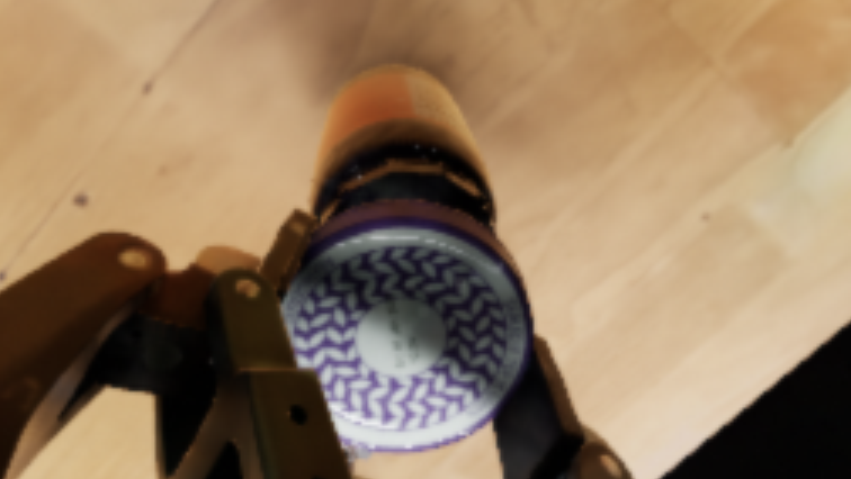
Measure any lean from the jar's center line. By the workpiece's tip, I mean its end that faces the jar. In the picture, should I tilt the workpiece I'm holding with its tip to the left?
Yes
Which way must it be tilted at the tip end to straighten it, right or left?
left
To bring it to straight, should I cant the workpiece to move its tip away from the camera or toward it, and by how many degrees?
Tip toward the camera, 5°
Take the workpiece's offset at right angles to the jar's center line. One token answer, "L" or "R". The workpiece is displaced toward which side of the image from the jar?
L
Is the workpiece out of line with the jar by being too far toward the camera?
Yes
